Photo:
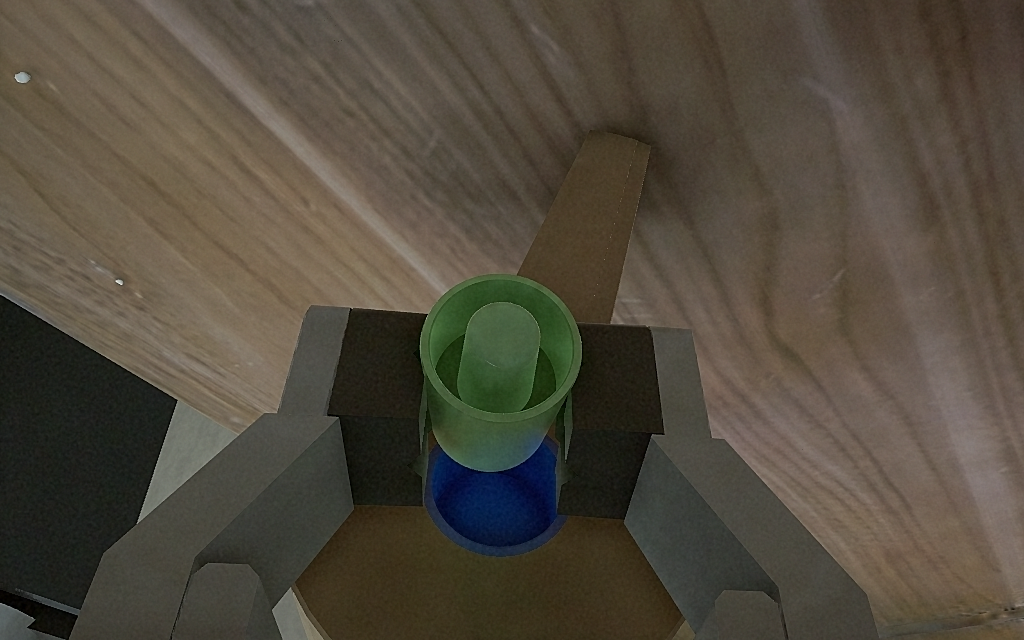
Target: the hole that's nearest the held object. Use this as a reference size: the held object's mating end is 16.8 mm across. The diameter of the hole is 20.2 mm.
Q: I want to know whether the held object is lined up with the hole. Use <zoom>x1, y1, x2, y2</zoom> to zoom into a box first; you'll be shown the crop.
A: <zoom>180, 150, 670, 640</zoom>
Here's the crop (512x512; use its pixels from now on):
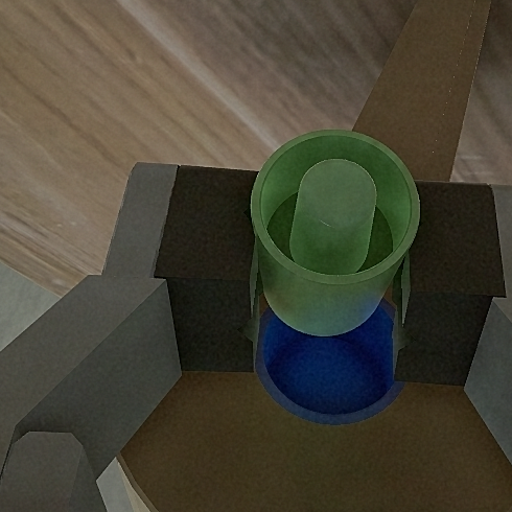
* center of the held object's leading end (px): (323, 276)
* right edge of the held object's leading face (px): (384, 286)
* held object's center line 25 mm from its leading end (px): (337, 199)
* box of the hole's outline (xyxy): [263, 287, 402, 414]
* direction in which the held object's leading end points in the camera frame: [-0.08, 0.42, 0.91]
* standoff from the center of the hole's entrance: 0.0188 m
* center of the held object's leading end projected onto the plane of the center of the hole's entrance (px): (313, 344)
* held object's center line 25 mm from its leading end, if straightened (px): (341, 150)
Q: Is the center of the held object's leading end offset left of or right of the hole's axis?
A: left
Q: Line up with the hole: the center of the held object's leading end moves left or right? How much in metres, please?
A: right, 0.0028 m
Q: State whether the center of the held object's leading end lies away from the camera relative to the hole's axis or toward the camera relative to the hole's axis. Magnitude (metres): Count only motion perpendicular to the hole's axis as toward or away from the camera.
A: away, 0.0001 m
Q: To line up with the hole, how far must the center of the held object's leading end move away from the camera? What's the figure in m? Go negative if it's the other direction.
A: -0.0001
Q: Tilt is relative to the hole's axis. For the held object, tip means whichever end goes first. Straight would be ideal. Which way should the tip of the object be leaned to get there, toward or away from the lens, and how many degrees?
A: Toward the lens, 13°
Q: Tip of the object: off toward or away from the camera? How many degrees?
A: Away, 13°
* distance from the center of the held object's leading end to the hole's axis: 0.0028 m
